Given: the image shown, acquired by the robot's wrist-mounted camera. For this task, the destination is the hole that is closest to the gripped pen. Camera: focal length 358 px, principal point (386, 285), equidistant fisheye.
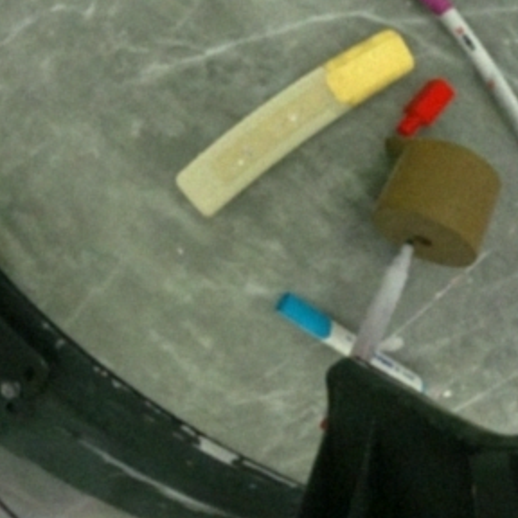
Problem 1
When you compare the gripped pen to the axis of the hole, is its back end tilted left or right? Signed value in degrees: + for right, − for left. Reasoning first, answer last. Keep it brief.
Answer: Leading end at (411, 240)
50 mm back along its center line: (364, 347)
If it were straight, that would be at (363, 346)
The difference has a component of 1.6 px right
At about 2.5 px/mm, that's 1.6 / 2.5 = 0.6 mm
Its back end leans asin(0.6 / 50) = 1° that way, so its leading end points left
Answer: 1
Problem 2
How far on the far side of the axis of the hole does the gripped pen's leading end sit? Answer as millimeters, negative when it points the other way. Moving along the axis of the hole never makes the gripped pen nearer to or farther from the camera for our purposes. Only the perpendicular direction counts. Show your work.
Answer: Leading end at (411, 240), hole at (422, 240)
Gap along the axis ≈ 0.5 mm
Pushed straight in, it lands at (411, 239)
Its miss has a component of 3.0 px to the far side
Scale that way ≈ 0.83 px/mm
Offset = 3.0 / 0.83 = 3.6 mm
Answer: 3.6
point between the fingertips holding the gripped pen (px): (370, 363)
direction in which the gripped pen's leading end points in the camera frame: [0.39, -0.88, 0.27]
